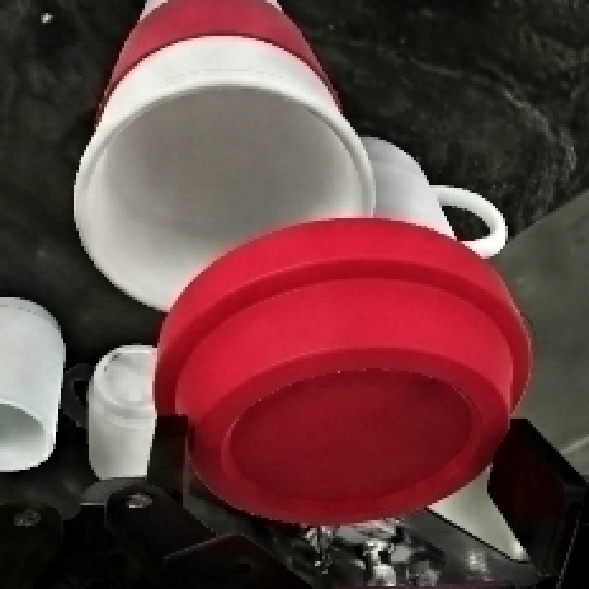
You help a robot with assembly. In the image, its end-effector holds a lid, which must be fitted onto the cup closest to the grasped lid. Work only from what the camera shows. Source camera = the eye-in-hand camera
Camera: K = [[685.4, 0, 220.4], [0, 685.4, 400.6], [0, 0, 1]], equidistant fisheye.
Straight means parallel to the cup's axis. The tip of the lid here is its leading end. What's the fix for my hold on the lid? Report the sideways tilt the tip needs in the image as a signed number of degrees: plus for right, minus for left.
-2.1°
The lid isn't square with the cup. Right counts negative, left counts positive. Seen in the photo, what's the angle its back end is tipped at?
2.1°
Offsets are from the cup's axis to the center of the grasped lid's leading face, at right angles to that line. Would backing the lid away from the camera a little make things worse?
Yes
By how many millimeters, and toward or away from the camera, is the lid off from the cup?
15.9 mm away from the camera.
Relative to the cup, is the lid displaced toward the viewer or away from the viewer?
Away from the viewer
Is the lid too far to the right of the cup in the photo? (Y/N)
Y
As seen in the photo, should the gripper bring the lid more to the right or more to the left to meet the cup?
It should bring it more to the left.
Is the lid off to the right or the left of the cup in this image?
The right
